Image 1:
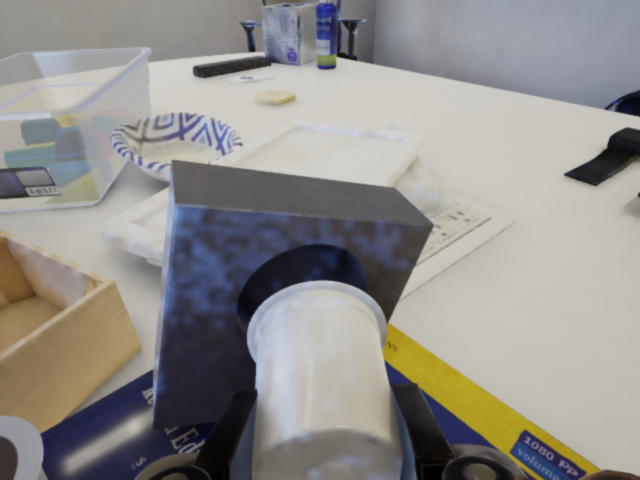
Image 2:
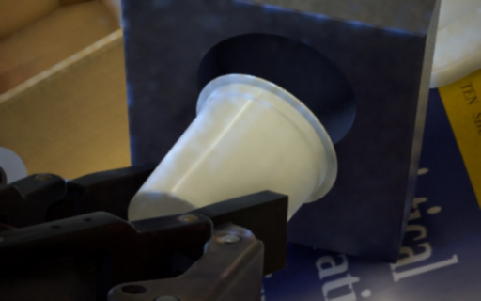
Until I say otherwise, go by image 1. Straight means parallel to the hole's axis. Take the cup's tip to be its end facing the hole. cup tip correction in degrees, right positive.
-13
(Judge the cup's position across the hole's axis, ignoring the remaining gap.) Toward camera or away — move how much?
4 mm toward the camera.
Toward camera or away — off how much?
4 mm away from the camera.
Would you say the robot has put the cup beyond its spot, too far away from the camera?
Yes
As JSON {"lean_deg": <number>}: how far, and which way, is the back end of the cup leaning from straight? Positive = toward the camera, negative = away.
{"lean_deg": 9}
